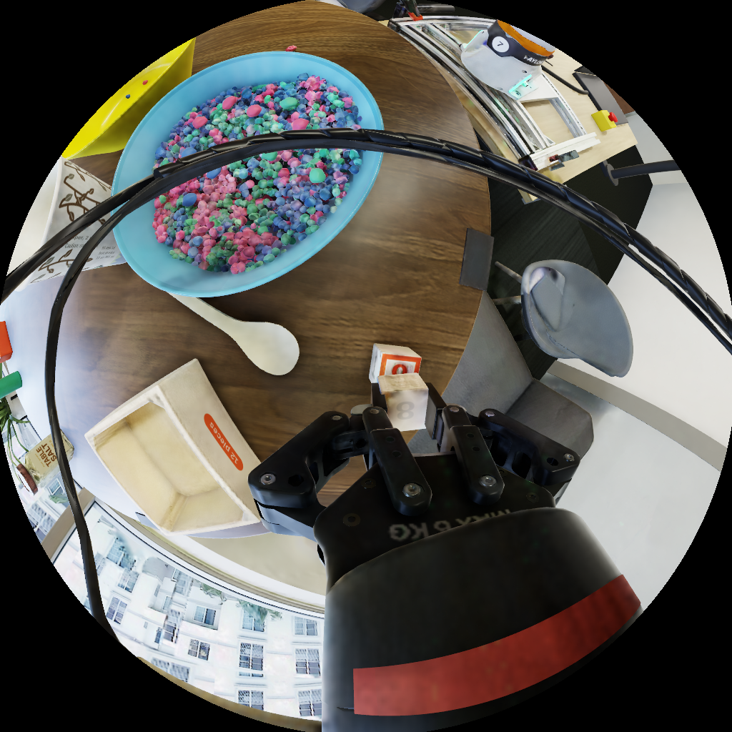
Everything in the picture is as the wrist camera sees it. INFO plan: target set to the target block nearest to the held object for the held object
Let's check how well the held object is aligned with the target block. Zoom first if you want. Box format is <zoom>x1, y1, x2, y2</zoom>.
<zoom>340, 310, 450, 420</zoom>
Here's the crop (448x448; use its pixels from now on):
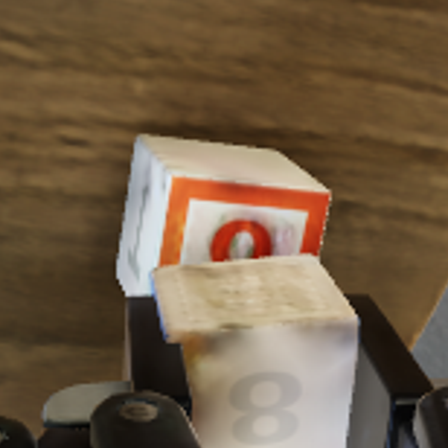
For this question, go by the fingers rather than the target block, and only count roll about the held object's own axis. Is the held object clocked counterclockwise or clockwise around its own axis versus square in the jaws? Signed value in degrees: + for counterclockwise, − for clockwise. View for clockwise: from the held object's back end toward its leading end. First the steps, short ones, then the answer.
Across its leading end, its midline runs from (152,343) to (314,328)
Square in the fingers, that would run from (152,336) to (314,335)
So it's rolled about 5° counterclockwise
=> 5
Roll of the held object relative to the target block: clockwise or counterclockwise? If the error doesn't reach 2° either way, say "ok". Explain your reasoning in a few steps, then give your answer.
Across its leading end, its midline runs from (152,343) to (314,328)
Matched to the target block, that would run from (153,327) to (312,344)
So it's rolled about 12° counterclockwise
=> Counterclockwise
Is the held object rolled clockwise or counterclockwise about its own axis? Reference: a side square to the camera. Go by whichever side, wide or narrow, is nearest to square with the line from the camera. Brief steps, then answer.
Across its leading end, its midline runs from (152,343) to (314,328)
Square to the camera, that would run from (157,364) to (311,306)
So it's rolled about 17° clockwise
=> Clockwise
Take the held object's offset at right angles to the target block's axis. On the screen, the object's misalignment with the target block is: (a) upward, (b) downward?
(b) downward
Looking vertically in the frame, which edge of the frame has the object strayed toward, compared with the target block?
The bottom edge
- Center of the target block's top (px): (239,264)
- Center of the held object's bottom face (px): (234,335)
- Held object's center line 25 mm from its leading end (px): (259,403)
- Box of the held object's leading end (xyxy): [148, 251, 314, 415]
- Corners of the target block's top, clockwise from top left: (169,172), (335,190), (301,348), (142,338)
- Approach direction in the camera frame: [-0.15, -0.30, 0.94]
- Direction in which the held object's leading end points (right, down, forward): [-0.04, -0.32, 0.95]
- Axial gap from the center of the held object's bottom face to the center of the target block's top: 3.3 mm
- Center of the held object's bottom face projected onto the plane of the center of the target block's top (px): (229,328)
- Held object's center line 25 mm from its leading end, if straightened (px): (276,400)
